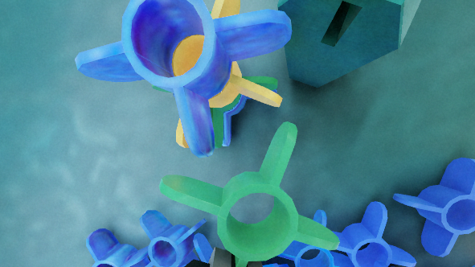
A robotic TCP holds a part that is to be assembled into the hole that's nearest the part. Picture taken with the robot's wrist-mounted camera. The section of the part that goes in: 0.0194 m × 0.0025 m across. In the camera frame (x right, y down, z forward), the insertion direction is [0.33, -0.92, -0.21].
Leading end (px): (289, 123)
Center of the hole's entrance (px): (337, 28)
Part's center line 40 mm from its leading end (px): (240, 244)
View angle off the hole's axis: 63.8°
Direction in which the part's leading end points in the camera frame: [0.36, -0.92, -0.12]
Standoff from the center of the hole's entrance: 28 mm
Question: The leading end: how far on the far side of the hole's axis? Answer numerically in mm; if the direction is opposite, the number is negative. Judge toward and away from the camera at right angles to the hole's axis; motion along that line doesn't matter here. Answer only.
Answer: -2
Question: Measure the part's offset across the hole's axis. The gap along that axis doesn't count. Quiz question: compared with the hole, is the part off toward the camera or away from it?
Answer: Toward it
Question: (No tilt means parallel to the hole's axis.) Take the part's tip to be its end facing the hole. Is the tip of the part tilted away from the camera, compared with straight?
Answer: Yes
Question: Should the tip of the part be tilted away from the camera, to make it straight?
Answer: No
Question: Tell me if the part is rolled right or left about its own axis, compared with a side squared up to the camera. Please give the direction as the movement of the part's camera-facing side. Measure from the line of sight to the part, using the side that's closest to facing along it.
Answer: Right
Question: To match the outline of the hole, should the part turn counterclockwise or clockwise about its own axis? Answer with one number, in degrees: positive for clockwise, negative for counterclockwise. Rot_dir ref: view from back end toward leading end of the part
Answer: -10.5
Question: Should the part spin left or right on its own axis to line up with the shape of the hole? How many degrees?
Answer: Left, 10.5°
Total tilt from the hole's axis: 5.6°
